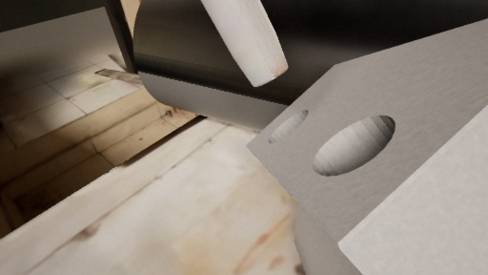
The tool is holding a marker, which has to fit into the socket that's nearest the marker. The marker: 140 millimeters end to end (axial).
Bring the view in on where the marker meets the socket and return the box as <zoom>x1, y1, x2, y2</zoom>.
<zoom>200, 0, 400, 200</zoom>
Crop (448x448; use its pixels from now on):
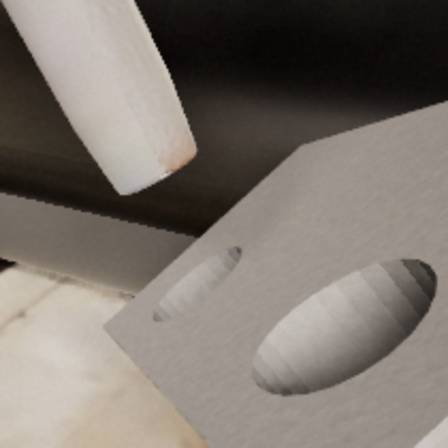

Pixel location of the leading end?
(158, 177)

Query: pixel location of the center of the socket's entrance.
(194, 285)

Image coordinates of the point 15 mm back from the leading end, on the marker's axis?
(106, 80)

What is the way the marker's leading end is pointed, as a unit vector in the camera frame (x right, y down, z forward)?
[0.50, 0.82, 0.27]

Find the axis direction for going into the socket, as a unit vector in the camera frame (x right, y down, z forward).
[0.66, 0.73, 0.19]

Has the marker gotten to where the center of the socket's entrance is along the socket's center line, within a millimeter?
no

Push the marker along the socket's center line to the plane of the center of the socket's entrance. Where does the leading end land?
(234, 269)

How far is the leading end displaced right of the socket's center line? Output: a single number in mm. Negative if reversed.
6.2

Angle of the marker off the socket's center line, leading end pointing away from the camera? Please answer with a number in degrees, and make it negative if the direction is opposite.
4

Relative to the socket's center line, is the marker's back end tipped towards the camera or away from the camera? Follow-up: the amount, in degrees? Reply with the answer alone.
4° towards

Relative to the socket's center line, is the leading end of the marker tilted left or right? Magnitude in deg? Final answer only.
11° left

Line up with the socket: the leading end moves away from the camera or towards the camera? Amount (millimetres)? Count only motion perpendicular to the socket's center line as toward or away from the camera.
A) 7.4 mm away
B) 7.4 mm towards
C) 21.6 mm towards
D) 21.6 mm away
A

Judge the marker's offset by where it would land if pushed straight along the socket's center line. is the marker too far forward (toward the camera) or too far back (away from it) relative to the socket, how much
too far forward, 7.4 mm
